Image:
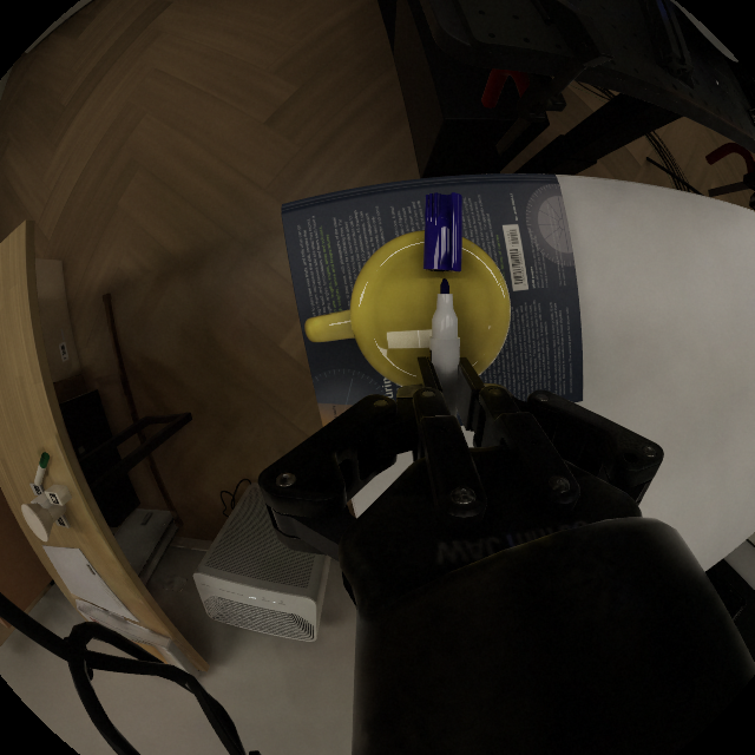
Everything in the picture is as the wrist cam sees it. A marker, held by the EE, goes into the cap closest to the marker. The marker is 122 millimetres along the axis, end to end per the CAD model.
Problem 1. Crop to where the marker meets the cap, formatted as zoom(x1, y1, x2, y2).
zoom(390, 230, 510, 350)
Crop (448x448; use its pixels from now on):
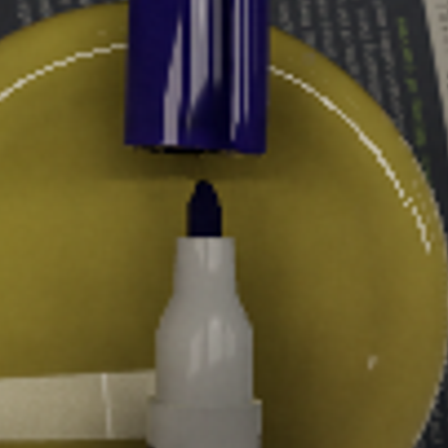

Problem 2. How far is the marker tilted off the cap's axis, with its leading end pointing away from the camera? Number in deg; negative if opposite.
0.2

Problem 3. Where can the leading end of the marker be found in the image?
(204, 179)

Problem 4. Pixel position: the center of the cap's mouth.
(183, 151)

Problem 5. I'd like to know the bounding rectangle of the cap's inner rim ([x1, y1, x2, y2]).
[132, 147, 234, 155]

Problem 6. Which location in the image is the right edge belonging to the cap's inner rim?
(234, 154)

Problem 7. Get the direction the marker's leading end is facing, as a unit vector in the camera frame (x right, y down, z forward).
[-0.02, -0.97, -0.25]

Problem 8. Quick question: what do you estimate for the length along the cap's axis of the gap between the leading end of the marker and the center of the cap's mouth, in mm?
3.7 mm

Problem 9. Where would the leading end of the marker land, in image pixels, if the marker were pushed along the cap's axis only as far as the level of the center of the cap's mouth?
(205, 151)
